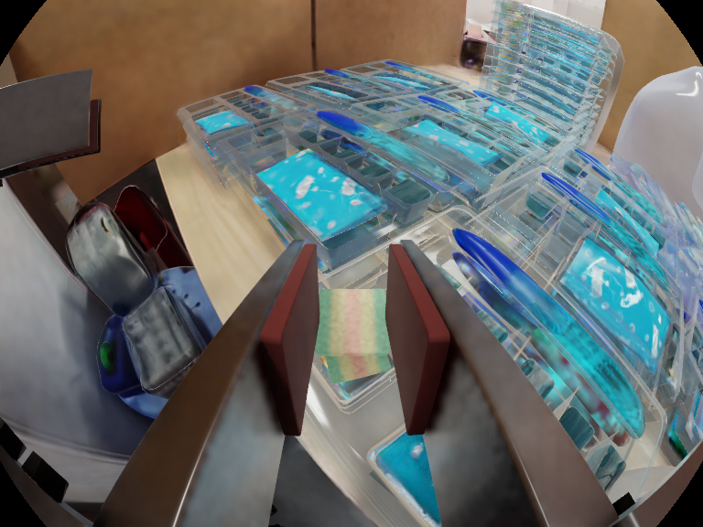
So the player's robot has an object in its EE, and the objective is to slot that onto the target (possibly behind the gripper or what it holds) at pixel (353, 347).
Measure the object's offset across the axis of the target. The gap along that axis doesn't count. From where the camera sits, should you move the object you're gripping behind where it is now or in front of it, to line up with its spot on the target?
In front
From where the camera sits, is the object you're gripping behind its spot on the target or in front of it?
Behind
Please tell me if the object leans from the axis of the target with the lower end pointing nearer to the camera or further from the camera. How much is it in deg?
0.2 degrees nearer
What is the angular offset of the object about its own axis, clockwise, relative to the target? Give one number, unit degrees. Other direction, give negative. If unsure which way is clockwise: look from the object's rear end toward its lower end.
13.9
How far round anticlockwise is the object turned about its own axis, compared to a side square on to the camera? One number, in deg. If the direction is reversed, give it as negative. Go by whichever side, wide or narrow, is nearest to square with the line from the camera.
1.9
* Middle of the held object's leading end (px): [352, 323]
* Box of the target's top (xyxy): [318, 314, 392, 383]
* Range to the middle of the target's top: 9.7 cm
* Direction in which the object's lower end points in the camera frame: [-0.01, 0.63, 0.77]
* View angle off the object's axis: 27.0 degrees
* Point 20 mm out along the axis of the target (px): [354, 321]
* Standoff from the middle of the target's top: 16.0 mm
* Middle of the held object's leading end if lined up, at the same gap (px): [354, 327]
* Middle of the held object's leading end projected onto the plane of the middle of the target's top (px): [352, 343]
